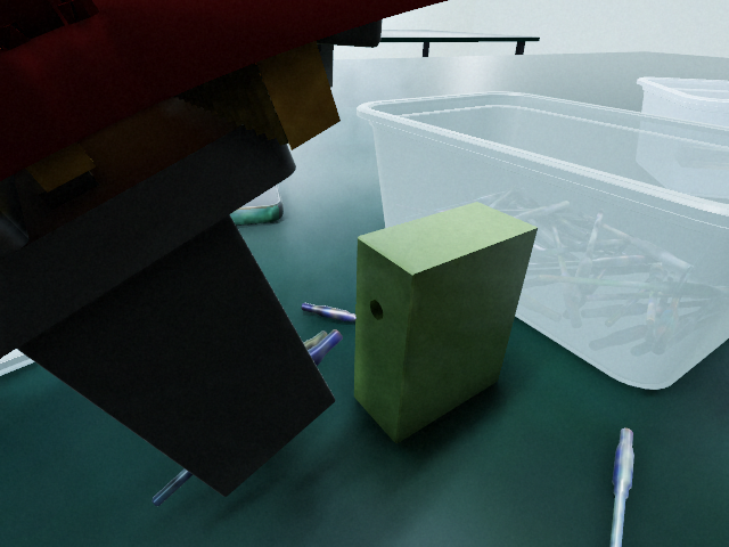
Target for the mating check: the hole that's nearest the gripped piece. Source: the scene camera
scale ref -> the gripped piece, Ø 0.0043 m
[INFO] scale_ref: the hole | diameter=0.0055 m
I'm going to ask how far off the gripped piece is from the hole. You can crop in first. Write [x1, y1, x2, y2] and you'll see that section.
[280, 260, 400, 380]
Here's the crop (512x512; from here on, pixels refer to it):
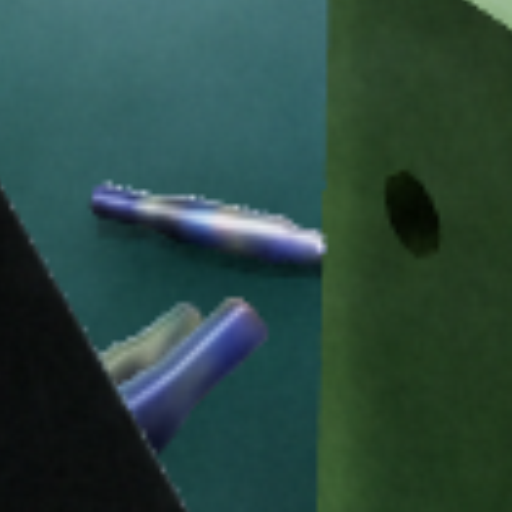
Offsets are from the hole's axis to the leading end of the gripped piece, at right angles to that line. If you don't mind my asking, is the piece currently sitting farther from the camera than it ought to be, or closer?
farther
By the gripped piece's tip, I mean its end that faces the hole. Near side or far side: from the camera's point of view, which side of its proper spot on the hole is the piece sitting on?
Far side
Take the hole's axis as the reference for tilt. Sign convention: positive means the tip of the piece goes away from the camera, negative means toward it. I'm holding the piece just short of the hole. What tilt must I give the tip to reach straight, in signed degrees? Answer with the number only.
16
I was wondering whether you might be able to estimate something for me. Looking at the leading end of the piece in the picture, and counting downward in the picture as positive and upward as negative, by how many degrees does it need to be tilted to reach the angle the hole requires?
+20°
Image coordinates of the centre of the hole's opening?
(412, 214)
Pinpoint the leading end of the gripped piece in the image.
(253, 314)
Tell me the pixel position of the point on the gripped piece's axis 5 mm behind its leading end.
(185, 376)
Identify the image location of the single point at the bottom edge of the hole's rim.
(430, 258)
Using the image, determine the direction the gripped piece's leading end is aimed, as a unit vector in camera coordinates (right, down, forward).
[0.72, -0.64, 0.27]
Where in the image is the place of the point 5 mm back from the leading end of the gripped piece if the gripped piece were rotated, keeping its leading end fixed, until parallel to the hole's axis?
(175, 347)
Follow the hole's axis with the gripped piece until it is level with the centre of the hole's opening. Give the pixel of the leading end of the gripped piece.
(416, 246)
